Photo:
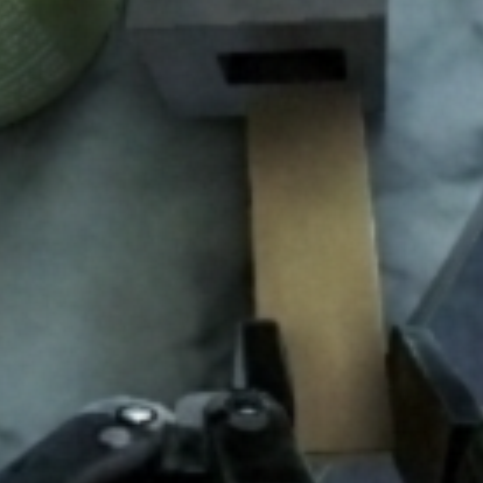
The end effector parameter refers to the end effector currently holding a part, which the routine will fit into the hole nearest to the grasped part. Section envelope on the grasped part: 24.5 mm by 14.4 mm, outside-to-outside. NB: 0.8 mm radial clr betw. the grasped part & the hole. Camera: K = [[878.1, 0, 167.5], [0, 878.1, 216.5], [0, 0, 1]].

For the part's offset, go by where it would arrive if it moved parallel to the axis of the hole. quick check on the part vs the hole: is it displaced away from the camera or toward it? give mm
away from the camera, 14.4 mm
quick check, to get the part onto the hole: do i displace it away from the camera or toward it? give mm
toward the camera, 14.4 mm
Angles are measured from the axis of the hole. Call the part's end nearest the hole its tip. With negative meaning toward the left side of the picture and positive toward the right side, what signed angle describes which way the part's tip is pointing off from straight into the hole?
-5°
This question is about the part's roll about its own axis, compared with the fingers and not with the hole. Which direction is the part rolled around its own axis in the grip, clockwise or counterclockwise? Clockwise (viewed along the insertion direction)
counterclockwise
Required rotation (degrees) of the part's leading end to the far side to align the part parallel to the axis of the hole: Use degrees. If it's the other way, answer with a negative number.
-7
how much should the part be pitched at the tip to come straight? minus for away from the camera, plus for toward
+7°
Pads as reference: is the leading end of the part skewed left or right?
left
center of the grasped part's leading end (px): [303, 111]
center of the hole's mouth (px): [282, 67]
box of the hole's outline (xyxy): [214, 47, 347, 85]
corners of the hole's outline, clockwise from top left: [214, 53], [344, 47], [347, 81], [227, 85]
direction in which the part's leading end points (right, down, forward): [0.00, -0.92, 0.39]
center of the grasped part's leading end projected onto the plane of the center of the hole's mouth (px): [303, 95]
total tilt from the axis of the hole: 9 degrees
